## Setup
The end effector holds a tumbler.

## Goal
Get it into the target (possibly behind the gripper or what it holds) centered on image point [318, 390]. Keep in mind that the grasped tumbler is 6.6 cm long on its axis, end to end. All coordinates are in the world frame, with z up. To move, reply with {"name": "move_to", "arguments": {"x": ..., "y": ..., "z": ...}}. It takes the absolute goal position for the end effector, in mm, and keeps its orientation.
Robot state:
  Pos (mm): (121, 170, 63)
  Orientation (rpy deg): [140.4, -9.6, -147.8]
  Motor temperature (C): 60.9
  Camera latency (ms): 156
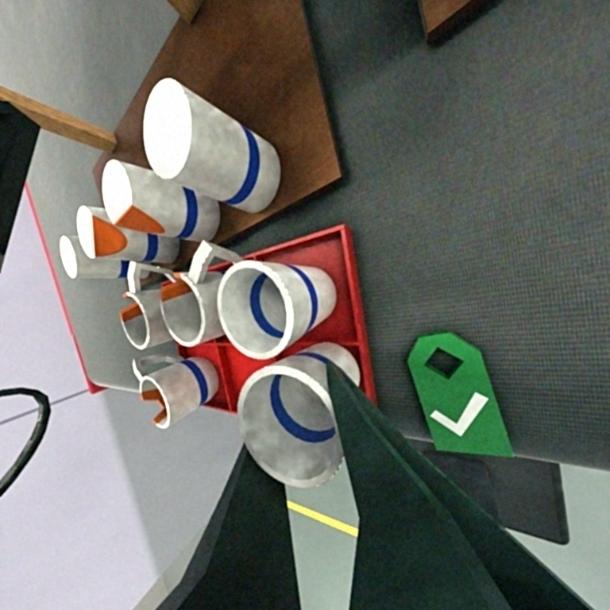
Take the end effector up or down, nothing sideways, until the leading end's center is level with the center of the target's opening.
{"name": "move_to", "arguments": {"x": 121, "y": 170, "z": 57}}
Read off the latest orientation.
[140.4, -9.6, -147.8]
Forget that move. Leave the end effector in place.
{"name": "move_to", "arguments": {"x": 121, "y": 170, "z": 63}}
